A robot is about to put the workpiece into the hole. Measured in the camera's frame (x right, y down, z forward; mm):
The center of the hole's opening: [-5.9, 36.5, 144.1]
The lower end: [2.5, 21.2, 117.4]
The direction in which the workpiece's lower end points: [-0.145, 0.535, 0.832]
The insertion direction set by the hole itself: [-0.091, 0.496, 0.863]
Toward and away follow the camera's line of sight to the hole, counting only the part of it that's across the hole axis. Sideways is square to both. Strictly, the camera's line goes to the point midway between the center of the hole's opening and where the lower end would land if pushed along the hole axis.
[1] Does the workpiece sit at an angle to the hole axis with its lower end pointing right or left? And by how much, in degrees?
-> Left, 2°
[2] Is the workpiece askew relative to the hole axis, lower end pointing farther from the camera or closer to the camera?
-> Closer
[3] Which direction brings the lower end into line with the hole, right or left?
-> Left
